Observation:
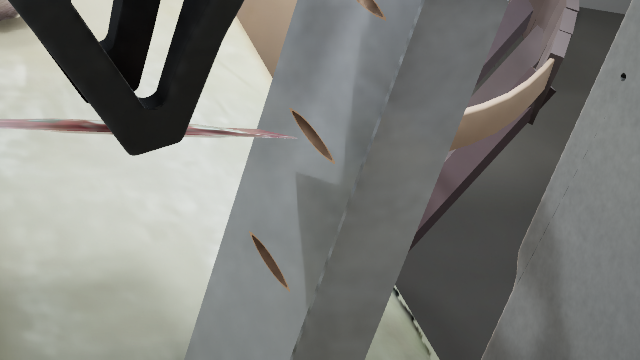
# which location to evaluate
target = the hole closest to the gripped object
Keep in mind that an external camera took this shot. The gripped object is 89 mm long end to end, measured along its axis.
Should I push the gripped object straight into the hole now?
Yes. It's lined up and straight, so push it straight in.

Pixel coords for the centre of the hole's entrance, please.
[311, 135]

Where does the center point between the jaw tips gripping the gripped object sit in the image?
[133, 120]

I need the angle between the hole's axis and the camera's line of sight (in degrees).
59°

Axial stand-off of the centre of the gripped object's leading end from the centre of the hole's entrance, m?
0.0107 m

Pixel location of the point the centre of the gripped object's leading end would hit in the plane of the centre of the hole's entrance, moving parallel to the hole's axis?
[311, 134]

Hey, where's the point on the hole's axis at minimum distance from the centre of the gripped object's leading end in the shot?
[278, 134]
